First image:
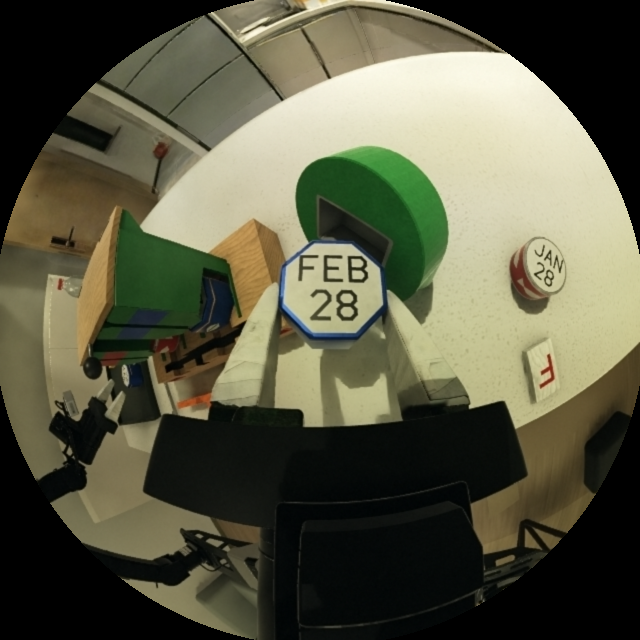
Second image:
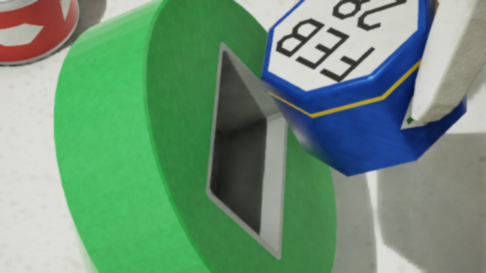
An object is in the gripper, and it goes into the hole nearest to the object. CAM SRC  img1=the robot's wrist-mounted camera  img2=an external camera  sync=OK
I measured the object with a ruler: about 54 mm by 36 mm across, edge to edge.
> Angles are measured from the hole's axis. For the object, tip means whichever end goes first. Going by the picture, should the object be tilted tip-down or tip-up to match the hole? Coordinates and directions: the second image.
tip-down
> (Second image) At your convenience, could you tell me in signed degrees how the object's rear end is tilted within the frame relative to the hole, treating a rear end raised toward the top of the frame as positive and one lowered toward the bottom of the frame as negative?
-5°
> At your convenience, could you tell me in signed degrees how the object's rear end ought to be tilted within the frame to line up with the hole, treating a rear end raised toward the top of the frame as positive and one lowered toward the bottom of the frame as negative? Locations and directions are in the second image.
+5°
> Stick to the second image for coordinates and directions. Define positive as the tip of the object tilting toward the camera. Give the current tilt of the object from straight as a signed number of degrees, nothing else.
5
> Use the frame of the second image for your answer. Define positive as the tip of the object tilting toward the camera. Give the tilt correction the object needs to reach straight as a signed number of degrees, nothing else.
-5
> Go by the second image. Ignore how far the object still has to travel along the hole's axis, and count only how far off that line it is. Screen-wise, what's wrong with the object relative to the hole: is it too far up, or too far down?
It's too far up on the screen.
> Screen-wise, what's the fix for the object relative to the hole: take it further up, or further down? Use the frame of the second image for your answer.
Take it further down on the screen.
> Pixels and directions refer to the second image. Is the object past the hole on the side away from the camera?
Yes
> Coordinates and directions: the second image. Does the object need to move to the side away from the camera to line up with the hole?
No
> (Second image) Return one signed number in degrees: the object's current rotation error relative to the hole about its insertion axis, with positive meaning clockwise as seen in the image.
7
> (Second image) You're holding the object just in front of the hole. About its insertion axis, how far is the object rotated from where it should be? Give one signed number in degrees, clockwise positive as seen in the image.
+7°
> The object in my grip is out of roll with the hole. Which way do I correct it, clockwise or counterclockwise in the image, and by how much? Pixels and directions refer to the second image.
Counterclockwise, by 7°.
